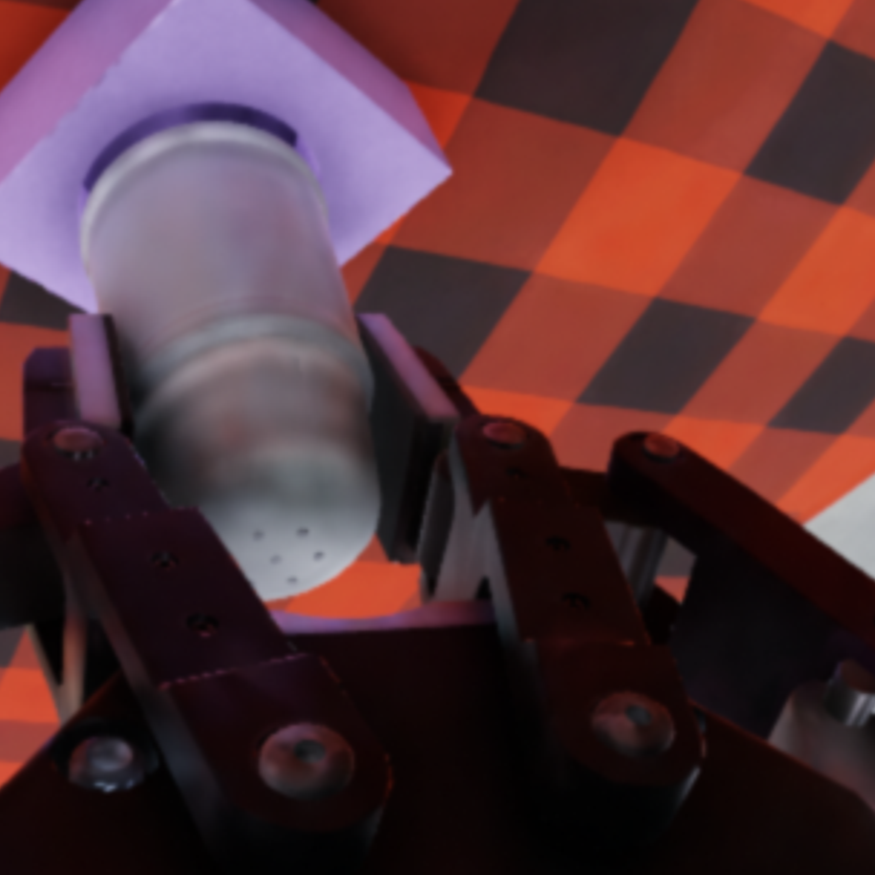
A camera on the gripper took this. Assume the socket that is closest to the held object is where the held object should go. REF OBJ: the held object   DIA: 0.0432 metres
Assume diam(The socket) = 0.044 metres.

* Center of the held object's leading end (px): [203, 228]
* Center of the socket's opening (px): [201, 206]
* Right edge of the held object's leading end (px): [324, 201]
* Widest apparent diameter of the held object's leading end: 247 px
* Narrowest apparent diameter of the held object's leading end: 203 px
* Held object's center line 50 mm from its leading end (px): [250, 431]
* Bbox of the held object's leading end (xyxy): [80, 119, 324, 326]
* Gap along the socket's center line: 5.6 mm
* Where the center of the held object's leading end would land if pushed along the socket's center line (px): [198, 208]
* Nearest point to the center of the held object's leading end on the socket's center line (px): [205, 226]
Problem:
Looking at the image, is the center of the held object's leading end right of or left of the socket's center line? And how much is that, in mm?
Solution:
Left, 0.5 mm
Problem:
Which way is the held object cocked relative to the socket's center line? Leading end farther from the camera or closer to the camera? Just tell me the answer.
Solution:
Farther
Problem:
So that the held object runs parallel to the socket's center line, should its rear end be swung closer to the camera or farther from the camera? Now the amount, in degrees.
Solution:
Farther, 5°
